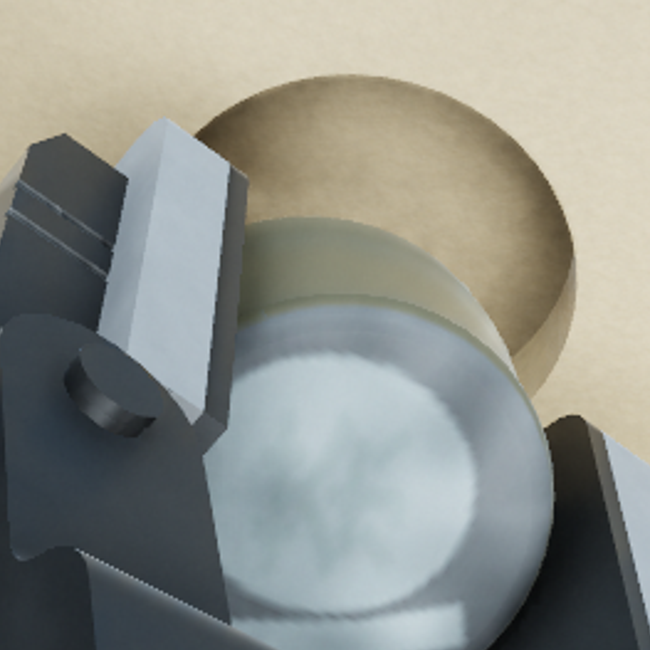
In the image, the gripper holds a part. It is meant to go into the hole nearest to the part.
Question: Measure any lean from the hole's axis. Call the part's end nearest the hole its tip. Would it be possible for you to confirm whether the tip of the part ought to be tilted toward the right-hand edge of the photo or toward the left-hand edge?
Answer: It ought to be tilted toward the right-hand edge.

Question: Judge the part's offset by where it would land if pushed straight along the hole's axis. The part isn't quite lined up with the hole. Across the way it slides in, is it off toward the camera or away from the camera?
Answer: away

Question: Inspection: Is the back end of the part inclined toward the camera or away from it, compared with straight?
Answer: The back end is inclined 12° toward the camera.

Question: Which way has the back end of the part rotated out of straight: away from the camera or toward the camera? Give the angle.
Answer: Toward the camera, 12°

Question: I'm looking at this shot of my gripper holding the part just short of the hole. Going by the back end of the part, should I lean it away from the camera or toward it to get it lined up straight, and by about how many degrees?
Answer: Away from the camera, 12°

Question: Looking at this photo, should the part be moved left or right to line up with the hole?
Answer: It should be moved right.
